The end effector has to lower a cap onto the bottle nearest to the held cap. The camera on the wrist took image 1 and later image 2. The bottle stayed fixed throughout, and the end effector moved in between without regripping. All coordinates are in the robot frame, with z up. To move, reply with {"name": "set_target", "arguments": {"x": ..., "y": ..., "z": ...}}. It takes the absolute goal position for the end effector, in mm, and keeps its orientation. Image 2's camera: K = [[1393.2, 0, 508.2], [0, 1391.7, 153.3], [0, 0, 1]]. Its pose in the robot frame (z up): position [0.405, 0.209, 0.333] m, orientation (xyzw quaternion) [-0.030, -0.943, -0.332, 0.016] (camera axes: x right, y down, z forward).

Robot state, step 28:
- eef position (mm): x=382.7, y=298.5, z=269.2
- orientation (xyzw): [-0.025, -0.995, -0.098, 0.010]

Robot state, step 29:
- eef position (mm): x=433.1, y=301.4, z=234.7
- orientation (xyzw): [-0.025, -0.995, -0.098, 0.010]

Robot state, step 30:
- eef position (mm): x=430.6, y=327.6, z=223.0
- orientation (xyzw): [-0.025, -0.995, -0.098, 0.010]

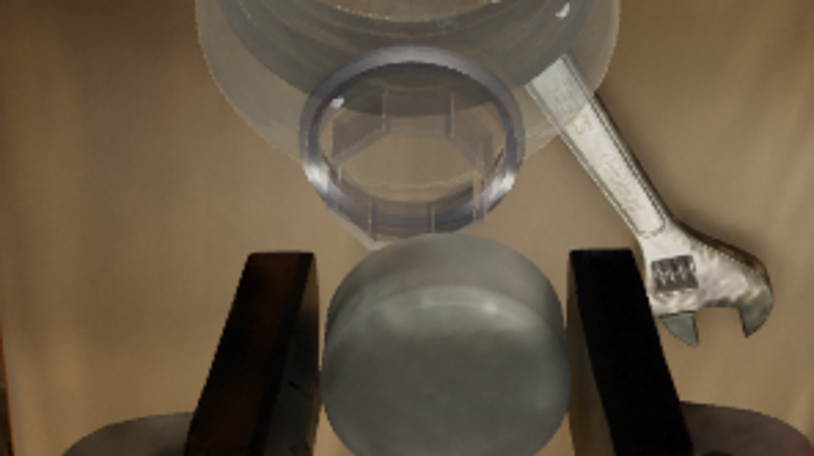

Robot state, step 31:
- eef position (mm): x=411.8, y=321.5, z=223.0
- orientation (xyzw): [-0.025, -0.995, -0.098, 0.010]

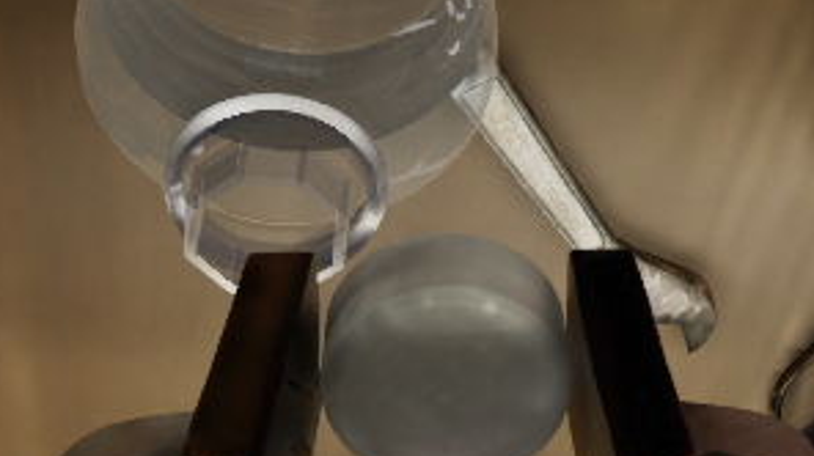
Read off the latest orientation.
[-0.025, -0.995, -0.098, 0.010]
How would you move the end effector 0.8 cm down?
{"name": "set_target", "arguments": {"x": 411.8, "y": 321.5, "z": 215.0}}
